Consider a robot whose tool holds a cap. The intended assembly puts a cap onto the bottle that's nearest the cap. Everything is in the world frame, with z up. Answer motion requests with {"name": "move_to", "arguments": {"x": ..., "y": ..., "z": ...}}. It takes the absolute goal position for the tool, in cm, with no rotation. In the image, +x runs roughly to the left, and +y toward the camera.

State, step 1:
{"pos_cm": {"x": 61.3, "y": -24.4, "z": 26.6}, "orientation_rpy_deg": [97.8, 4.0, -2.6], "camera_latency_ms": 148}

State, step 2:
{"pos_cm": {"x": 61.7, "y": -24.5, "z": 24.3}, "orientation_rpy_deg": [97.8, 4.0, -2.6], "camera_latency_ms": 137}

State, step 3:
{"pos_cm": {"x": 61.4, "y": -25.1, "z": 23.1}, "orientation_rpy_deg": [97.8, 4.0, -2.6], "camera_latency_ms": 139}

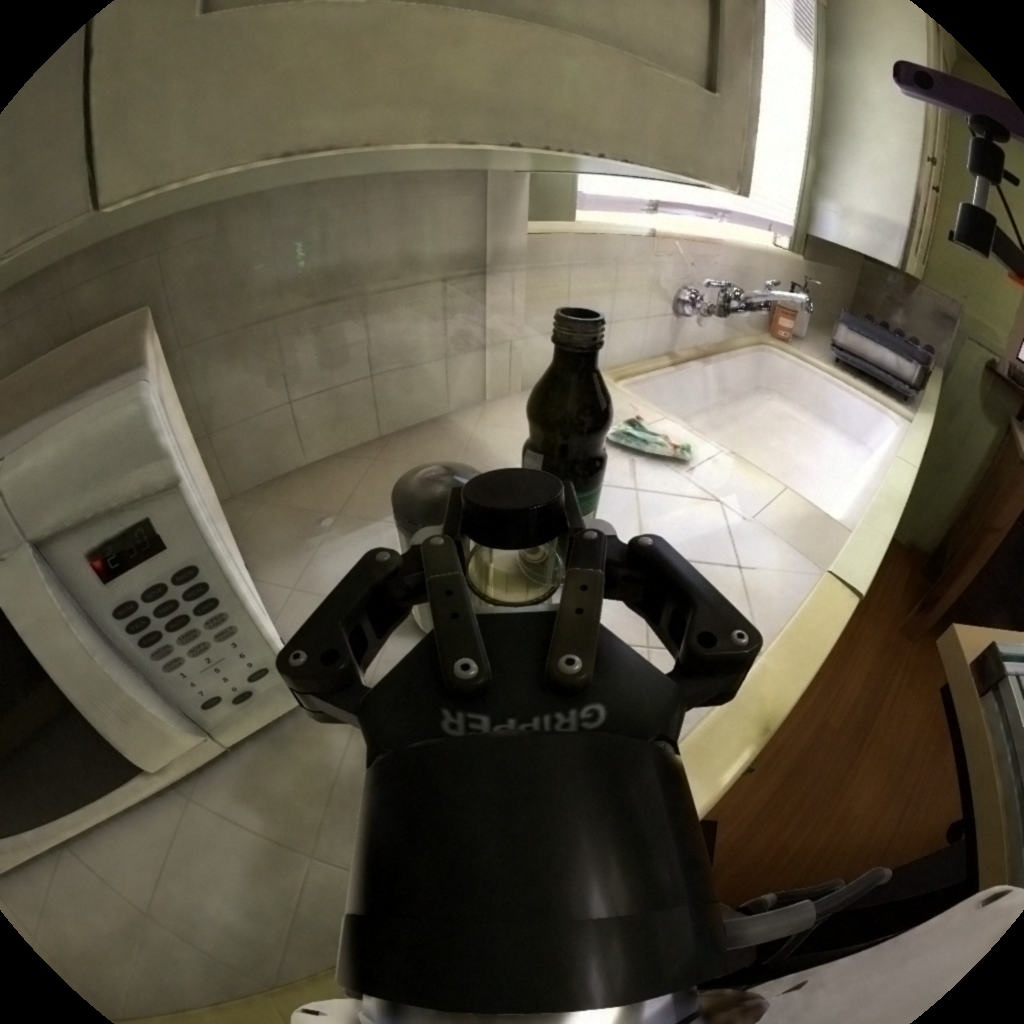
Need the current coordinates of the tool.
{"x": 61.4, "y": -25.1, "z": 23.1}
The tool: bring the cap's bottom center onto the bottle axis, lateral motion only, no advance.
{"name": "move_to", "arguments": {"x": 61.3, "y": -25.1, "z": 23.1}}
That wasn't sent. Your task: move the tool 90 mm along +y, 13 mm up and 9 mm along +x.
{"name": "move_to", "arguments": {"x": 62.3, "y": -16.1, "z": 24.4}}
